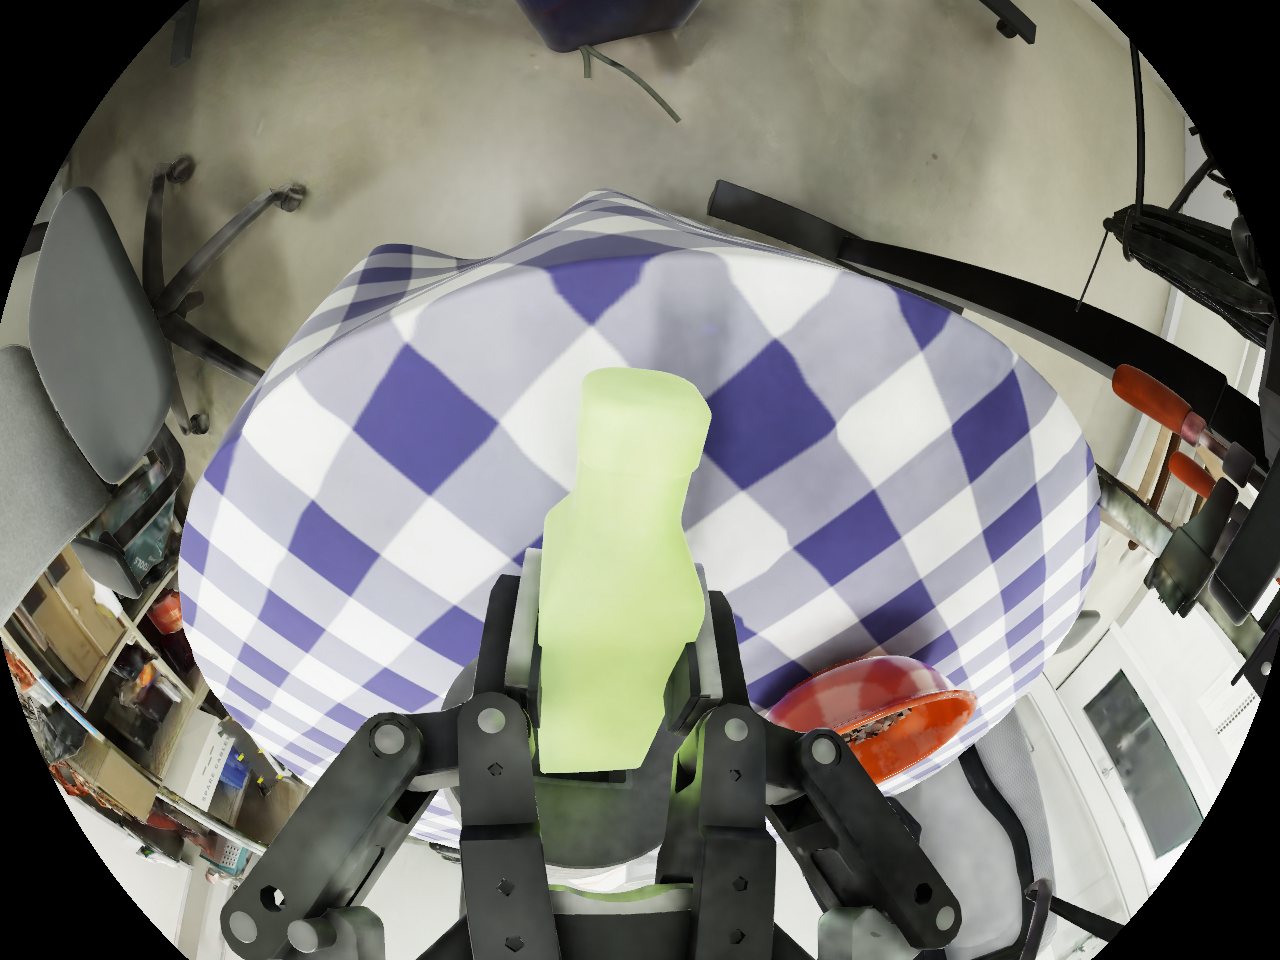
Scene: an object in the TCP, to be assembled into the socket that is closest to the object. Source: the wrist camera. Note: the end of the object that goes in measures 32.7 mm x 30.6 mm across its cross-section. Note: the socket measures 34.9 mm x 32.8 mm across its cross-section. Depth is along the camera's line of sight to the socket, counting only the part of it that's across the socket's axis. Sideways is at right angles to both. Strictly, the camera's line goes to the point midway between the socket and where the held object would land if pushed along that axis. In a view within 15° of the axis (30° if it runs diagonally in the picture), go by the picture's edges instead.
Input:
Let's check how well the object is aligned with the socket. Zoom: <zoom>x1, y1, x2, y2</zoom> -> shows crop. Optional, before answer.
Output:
<zoom>390, 460, 820, 890</zoom>
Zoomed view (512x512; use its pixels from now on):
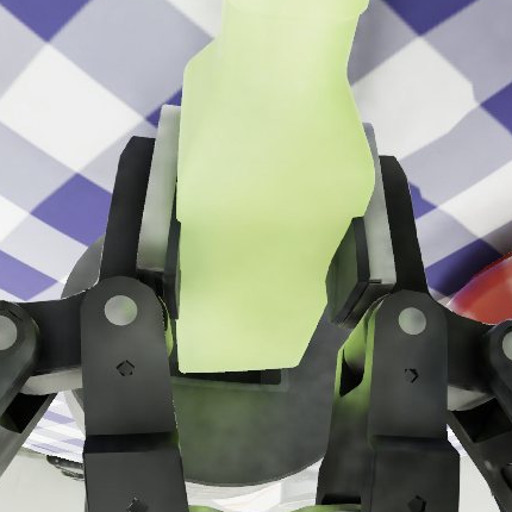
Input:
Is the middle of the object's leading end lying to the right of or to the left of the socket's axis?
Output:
Right
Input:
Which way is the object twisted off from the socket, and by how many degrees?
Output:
Counterclockwise, 5°
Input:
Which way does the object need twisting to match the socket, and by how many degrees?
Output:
Clockwise, 5°
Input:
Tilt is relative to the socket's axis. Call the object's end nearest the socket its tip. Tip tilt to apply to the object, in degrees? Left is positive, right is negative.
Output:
+8°
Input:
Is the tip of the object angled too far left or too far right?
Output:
Too far right
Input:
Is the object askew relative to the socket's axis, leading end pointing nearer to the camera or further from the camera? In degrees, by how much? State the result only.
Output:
4° further
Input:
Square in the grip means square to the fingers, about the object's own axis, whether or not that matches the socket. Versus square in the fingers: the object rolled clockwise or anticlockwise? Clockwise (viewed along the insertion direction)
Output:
Anticlockwise
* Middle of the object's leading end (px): [233, 326]
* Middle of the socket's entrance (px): [221, 331]
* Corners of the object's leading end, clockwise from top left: [177, 283], [280, 282], [295, 369], [181, 374]
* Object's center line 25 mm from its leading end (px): [240, 284]
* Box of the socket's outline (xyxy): [158, 275, 282, 386]
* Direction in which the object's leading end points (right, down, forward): [-0.16, 0.84, 0.52]
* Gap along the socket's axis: 6 mm
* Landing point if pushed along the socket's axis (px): [228, 333]
